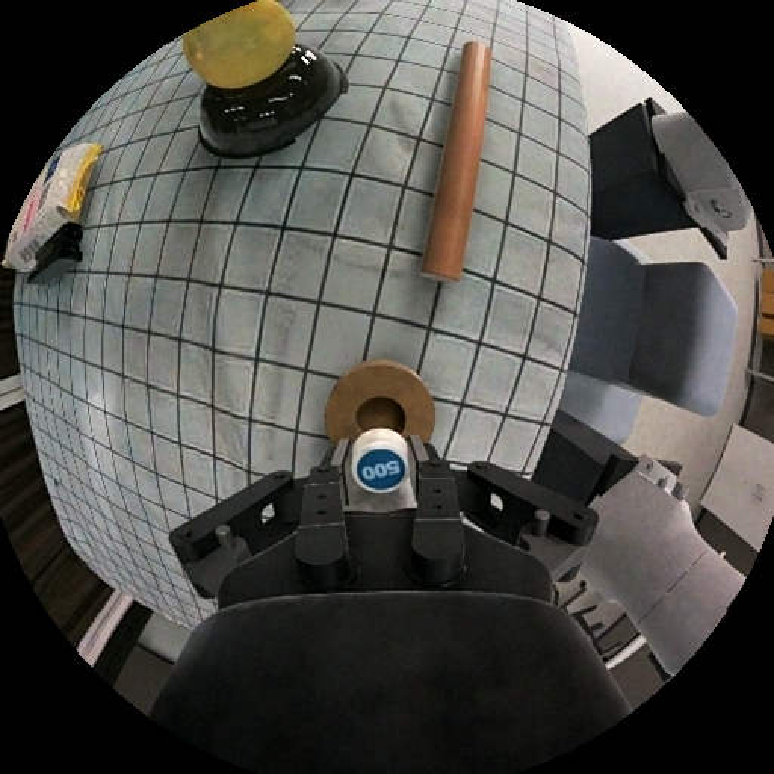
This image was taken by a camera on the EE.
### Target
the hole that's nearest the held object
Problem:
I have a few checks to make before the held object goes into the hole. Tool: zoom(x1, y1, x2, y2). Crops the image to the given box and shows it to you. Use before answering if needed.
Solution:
zoom(290, 360, 450, 520)
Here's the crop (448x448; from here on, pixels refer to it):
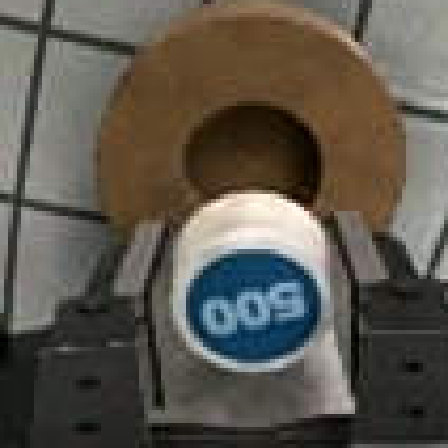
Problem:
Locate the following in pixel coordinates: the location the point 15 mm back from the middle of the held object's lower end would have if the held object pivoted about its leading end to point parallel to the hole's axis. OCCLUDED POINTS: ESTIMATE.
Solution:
(254, 302)
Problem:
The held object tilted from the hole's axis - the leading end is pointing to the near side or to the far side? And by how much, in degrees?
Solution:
0°
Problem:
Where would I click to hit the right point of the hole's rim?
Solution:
(323, 166)
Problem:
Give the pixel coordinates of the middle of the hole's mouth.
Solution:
(251, 170)
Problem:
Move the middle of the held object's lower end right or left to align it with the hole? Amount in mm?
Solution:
Right, 1 mm
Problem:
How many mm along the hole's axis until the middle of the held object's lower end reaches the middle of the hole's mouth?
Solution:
Unclear from this far: roughly 16 to 35 mm. A closer look would settle it.
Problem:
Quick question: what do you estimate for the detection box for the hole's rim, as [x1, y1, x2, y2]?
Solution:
[179, 102, 323, 235]
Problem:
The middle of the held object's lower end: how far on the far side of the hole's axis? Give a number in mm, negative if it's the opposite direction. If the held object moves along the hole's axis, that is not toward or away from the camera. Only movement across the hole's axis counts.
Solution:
+8
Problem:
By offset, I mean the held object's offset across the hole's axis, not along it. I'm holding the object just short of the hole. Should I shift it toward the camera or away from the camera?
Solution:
I should shift it toward the camera.
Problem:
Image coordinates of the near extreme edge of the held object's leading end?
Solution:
(247, 192)
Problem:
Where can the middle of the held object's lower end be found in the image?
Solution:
(252, 263)
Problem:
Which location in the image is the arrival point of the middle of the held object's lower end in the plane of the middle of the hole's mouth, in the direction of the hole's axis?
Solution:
(248, 204)
